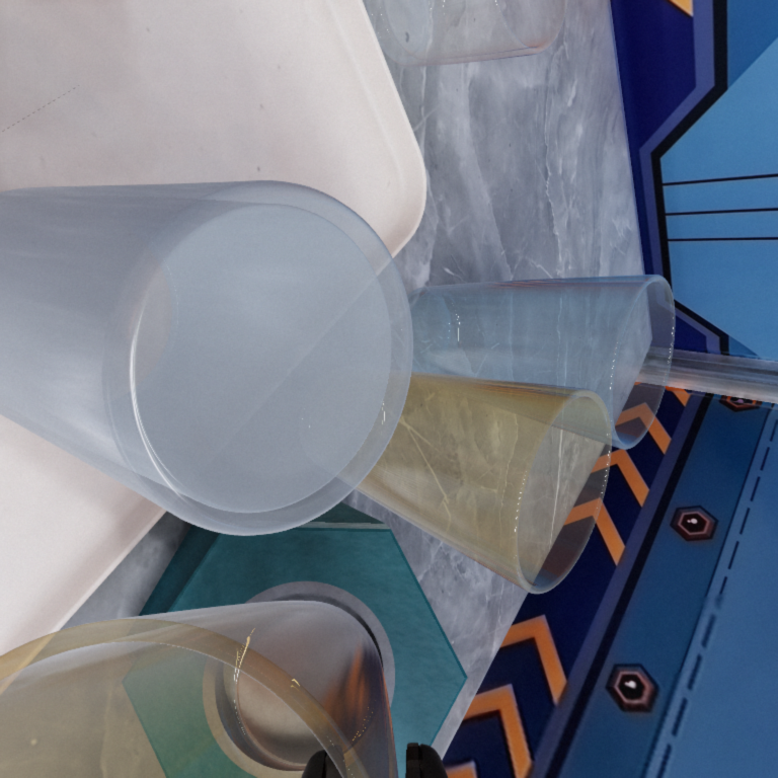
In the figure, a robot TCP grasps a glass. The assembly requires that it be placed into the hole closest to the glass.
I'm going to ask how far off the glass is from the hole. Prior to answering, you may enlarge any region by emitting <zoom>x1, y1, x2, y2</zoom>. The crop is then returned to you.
<zoom>130, 468, 440, 778</zoom>
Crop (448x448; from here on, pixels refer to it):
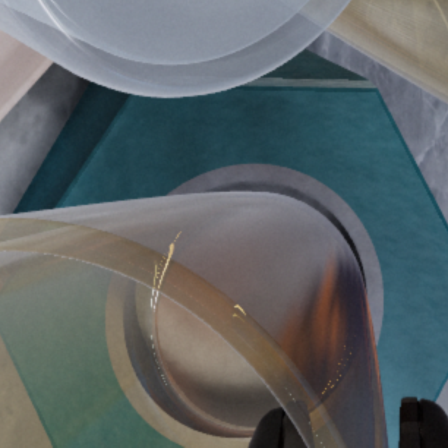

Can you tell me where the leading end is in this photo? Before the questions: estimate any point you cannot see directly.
[256, 310]

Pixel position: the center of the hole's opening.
[247, 306]

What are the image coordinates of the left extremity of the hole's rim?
[124, 302]

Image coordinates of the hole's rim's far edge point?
[235, 438]

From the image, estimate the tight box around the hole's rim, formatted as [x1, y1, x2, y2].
[124, 181, 366, 438]

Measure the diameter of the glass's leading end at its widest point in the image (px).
249

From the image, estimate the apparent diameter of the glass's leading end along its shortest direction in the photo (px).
219

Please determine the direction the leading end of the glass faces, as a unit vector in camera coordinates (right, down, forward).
[0.05, 0.27, 0.96]

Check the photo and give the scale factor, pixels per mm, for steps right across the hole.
3.6

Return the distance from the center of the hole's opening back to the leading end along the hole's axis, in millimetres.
8

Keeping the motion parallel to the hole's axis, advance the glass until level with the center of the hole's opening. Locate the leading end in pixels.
[257, 298]

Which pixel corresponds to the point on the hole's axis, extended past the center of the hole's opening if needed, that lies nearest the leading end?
[246, 319]

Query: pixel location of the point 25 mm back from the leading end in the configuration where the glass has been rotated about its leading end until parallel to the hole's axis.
[253, 355]

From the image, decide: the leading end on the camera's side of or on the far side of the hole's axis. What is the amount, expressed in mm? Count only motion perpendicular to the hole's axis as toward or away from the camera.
2 mm to the camera's side

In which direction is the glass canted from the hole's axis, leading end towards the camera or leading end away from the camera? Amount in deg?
7 degrees away

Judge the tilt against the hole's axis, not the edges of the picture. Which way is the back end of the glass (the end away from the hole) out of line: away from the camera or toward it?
Toward it
